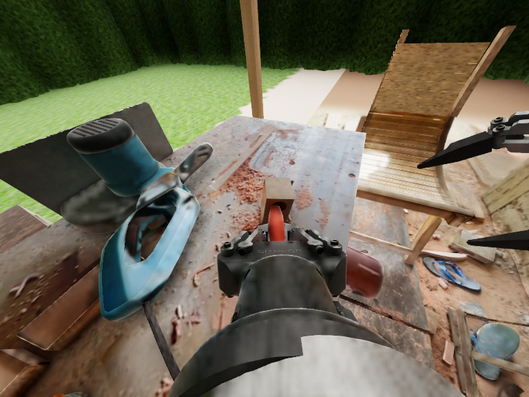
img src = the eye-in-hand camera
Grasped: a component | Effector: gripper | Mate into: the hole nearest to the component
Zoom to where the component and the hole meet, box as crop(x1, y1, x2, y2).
crop(220, 140, 320, 240)
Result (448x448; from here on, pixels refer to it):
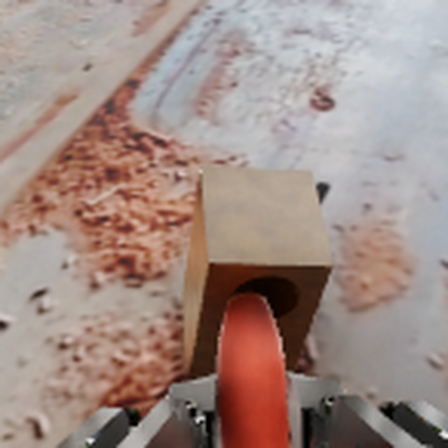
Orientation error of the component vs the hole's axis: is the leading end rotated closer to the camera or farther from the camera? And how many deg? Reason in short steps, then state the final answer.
If it were straight, the component would be seen about 53° from end-on
It's seen about 58° from end-on
Its back end leans 58 - 53 = 5° farther from the camera, so its leading end points closer to the camera
So: Closer, 5°
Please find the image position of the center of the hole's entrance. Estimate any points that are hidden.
[265, 299]
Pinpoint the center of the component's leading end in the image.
[247, 304]
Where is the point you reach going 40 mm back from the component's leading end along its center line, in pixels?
[253, 413]
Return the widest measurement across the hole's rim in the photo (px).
72 px
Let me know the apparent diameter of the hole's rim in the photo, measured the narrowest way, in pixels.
44 px
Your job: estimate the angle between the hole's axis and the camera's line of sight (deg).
52°
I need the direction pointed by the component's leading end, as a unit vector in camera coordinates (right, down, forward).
[-0.01, -0.81, 0.58]
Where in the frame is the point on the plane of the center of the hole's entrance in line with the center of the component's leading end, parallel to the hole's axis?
[247, 301]
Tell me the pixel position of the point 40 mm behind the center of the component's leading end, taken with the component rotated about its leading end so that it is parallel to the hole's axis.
[260, 408]
